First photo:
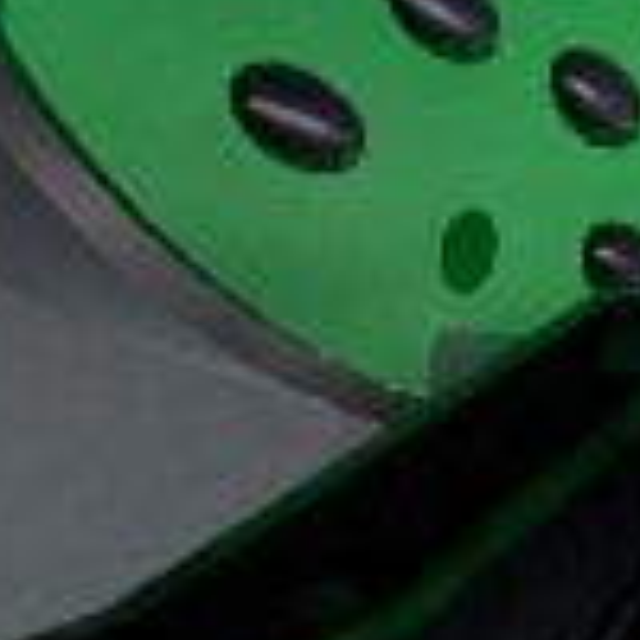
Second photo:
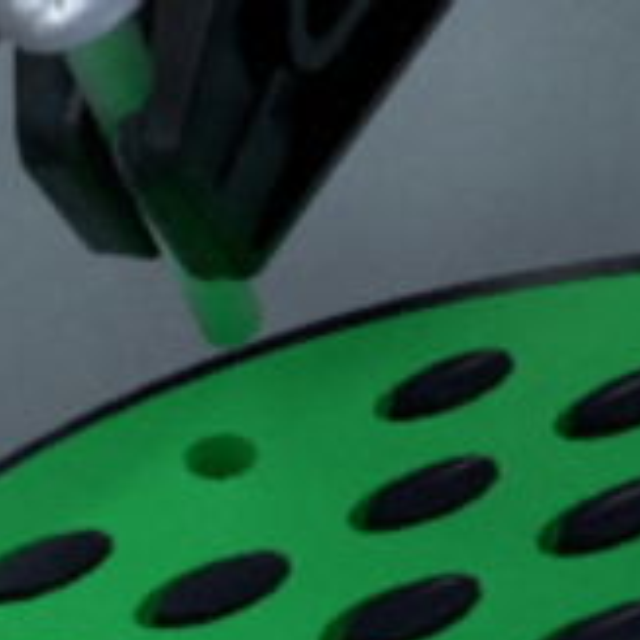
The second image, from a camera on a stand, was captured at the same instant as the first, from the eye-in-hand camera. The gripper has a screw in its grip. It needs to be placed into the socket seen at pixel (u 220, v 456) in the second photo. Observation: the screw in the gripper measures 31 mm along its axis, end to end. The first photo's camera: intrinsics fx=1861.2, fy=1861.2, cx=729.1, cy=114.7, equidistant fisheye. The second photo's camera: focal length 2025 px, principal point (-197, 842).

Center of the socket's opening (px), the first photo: (469, 251)
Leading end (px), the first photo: (441, 369)
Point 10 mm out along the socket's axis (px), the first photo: (636, 288)
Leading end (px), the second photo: (231, 320)
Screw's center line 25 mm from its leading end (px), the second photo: (101, 43)
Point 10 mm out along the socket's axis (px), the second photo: (212, 312)
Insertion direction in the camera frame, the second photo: [0.19, 0.67, 0.72]
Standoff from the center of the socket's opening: 4 mm
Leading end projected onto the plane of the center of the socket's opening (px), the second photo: (234, 379)
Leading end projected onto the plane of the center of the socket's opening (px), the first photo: (373, 350)
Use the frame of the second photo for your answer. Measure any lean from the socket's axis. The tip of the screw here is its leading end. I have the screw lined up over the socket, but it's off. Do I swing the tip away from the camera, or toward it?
Toward the camera.
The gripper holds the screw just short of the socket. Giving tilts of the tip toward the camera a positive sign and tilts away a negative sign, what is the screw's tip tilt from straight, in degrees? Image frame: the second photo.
-21°
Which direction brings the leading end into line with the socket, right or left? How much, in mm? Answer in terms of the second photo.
Left, 1 mm
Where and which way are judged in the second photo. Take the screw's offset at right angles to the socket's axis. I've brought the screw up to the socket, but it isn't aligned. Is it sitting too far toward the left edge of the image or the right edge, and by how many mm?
The right edge, 1 mm
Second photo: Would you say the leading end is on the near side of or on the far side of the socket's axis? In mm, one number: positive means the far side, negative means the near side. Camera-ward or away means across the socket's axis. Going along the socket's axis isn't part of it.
+8
